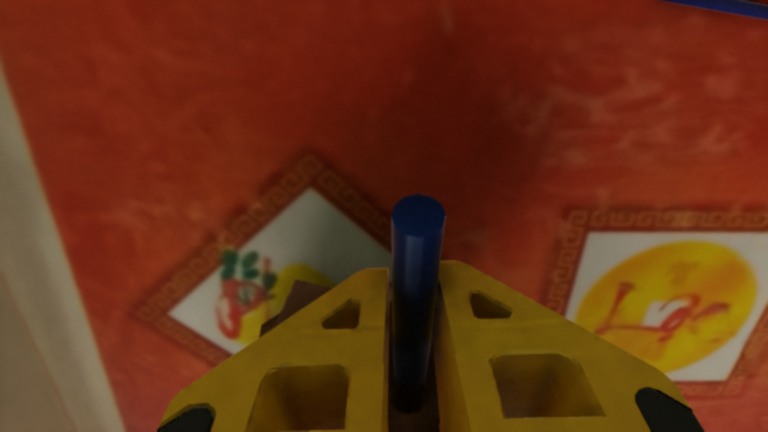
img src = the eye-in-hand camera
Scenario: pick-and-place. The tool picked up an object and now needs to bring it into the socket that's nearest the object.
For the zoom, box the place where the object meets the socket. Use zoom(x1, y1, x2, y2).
zoom(310, 242, 500, 432)
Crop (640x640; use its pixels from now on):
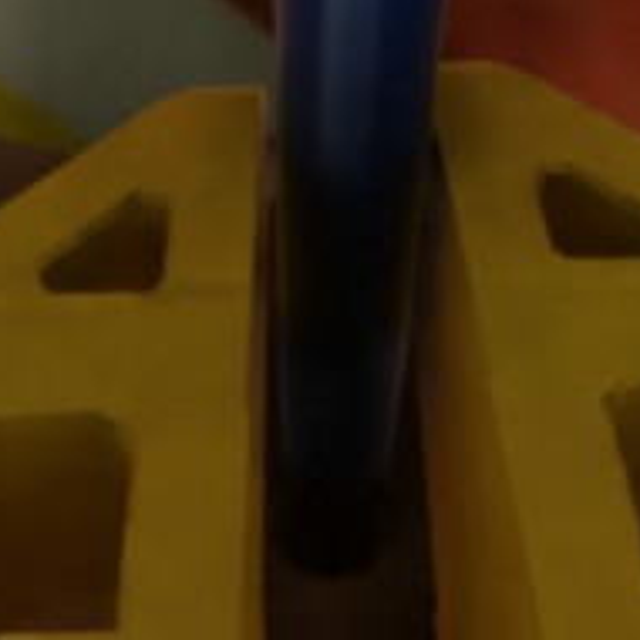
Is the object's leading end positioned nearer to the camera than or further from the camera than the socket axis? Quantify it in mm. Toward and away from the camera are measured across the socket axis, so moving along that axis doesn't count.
4 mm further
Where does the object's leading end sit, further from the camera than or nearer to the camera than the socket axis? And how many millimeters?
4 mm further
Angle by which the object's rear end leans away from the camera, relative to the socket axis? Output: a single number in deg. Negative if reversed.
-6.6
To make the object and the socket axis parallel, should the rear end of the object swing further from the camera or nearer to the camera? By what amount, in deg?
6.6° further
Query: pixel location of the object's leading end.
[337, 445]
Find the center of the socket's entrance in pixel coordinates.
[331, 517]
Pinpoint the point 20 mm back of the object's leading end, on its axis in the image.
[345, 302]
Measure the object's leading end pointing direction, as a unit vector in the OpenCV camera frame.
[0.02, 0.59, 0.80]
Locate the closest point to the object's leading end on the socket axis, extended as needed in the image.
[334, 500]
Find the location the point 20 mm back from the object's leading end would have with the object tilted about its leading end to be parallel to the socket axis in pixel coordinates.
[368, 266]
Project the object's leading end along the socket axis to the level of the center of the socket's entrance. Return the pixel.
[334, 462]
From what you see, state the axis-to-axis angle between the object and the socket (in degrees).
7.1
